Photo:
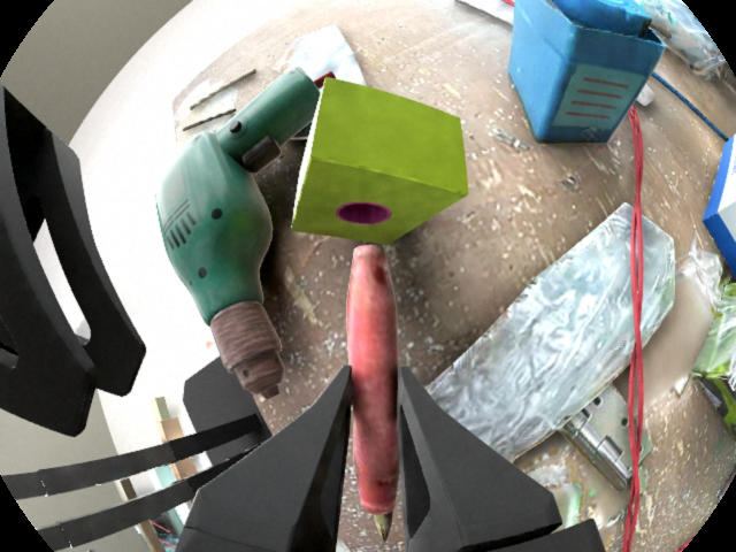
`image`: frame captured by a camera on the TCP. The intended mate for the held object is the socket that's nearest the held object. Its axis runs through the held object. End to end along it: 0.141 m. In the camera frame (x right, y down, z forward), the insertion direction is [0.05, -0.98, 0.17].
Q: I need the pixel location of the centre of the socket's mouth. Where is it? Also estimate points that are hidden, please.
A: (363,214)
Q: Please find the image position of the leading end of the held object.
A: (368,249)
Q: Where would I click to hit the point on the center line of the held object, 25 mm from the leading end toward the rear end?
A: (370,310)
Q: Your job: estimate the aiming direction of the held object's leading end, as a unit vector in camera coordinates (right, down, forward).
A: [-0.03, -0.98, 0.18]
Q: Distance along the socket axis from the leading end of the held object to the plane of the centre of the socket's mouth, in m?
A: 0.0155 m
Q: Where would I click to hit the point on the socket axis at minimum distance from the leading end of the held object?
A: (361,249)
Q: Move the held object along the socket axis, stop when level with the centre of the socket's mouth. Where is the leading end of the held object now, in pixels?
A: (370,214)
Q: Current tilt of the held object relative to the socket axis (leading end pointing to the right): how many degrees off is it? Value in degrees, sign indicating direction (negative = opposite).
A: -5
